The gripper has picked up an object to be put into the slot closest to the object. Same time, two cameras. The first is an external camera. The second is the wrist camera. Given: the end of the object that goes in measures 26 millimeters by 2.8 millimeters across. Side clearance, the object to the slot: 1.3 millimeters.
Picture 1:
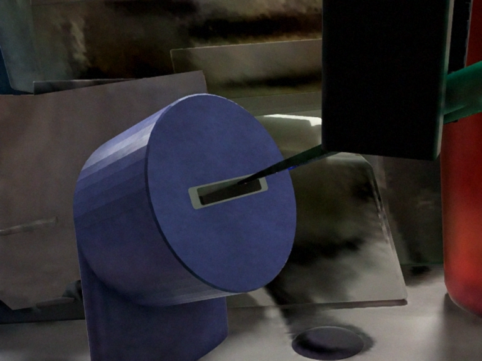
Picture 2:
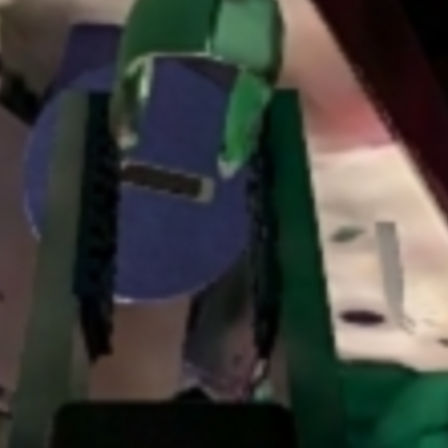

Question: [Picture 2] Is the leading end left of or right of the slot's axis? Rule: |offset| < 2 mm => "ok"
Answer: right
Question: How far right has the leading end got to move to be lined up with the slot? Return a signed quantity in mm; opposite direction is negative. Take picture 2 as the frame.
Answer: -4.4
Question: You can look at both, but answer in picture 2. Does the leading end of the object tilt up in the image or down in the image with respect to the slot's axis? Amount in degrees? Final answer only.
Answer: up, 1°
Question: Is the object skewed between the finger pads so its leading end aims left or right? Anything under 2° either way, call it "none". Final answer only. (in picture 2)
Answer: left
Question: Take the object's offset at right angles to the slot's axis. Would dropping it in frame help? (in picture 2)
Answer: No
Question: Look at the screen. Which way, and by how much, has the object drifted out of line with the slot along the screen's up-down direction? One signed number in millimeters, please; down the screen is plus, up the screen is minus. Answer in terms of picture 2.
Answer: +0.9 mm
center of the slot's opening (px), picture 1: (231, 189)
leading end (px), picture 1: (262, 176)
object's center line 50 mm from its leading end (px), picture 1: (430, 108)
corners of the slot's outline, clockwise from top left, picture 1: (196, 188), (257, 174), (262, 189), (201, 205)
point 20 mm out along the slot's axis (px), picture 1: (278, 171)
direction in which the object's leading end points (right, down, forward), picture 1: [-0.75, 0.31, 0.59]
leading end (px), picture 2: (173, 170)
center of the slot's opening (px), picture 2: (147, 176)
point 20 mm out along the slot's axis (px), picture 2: (156, 164)
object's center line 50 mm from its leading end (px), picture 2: (182, 132)
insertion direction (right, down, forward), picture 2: [-0.13, 0.16, 0.98]
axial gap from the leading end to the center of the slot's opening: 17.2 mm
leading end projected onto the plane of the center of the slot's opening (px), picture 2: (164, 180)
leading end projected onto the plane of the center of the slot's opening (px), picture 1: (221, 191)
